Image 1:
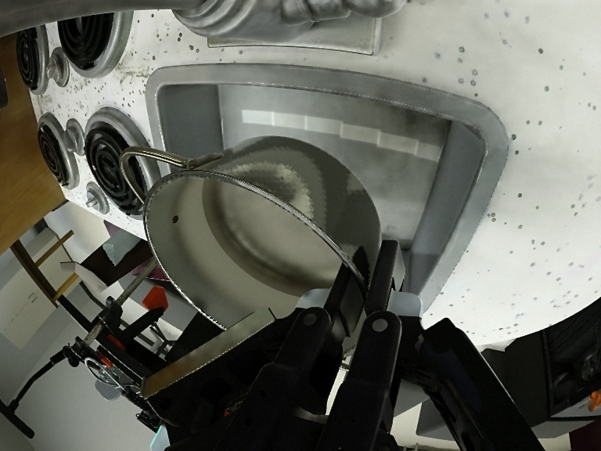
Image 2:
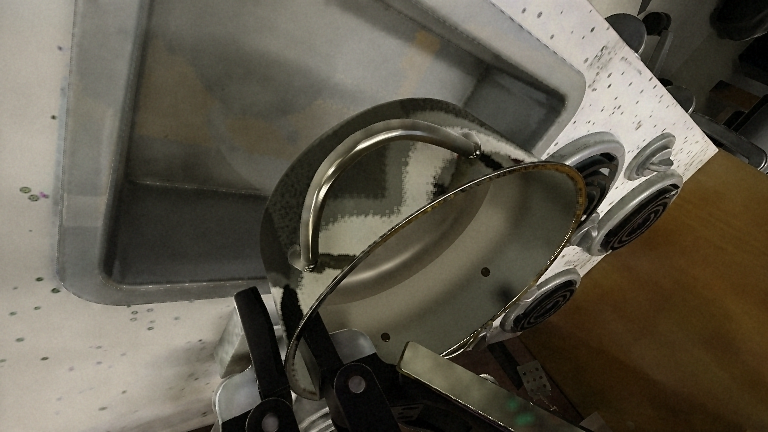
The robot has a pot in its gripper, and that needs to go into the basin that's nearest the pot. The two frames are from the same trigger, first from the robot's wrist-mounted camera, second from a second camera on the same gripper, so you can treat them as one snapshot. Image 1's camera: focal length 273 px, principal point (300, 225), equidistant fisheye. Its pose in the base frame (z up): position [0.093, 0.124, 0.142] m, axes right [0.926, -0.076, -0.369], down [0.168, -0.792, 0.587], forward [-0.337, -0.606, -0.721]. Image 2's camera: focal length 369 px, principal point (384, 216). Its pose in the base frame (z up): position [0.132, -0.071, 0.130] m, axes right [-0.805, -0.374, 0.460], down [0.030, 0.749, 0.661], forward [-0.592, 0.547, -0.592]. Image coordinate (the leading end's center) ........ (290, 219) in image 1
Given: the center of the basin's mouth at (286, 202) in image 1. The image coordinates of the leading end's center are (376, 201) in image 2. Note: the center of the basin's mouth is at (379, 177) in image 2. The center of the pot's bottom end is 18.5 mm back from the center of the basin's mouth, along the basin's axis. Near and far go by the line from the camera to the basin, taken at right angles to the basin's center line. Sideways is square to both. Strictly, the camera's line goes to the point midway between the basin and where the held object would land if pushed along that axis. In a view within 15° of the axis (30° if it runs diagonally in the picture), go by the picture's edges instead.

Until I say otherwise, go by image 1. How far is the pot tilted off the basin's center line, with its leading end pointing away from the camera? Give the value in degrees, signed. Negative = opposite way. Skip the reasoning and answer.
-1

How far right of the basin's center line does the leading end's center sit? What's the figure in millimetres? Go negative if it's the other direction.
9

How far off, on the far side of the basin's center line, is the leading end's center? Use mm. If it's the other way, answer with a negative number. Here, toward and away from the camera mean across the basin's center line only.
-8

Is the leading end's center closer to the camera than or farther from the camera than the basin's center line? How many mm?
closer, 8 mm
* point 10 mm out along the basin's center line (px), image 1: (280, 210)
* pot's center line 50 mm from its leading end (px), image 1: (251, 275)
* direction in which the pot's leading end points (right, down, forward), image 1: [0.38, -0.59, 0.71]
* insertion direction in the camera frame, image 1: [0.37, -0.59, 0.72]
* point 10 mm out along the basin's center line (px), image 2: (388, 189)
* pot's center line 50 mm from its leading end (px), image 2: (433, 279)
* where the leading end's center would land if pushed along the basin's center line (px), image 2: (360, 179)
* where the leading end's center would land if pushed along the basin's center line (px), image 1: (301, 203)
